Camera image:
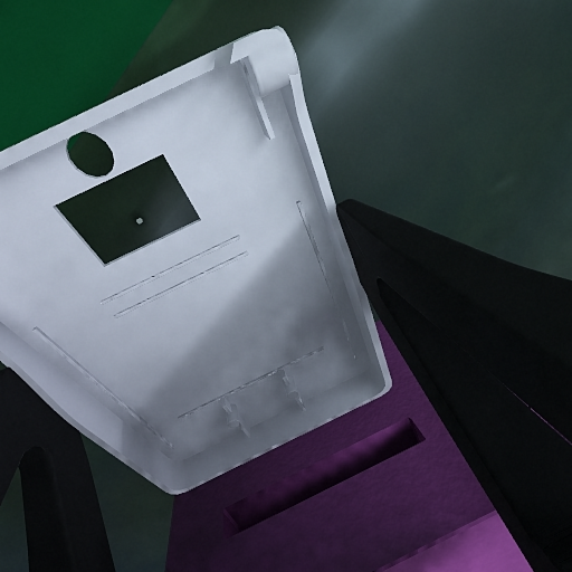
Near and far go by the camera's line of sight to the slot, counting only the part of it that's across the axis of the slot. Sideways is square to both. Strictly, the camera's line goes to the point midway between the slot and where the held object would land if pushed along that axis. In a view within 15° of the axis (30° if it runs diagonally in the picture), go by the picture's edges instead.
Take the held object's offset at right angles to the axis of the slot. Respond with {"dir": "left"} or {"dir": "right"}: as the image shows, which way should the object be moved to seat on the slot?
{"dir": "right"}

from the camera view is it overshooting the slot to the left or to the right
to the left

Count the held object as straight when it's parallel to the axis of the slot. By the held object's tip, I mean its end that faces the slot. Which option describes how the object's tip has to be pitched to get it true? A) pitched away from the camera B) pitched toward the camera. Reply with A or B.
B

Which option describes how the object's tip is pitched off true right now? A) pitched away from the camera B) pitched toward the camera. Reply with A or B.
A

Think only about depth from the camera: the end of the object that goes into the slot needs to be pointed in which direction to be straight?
Toward the camera
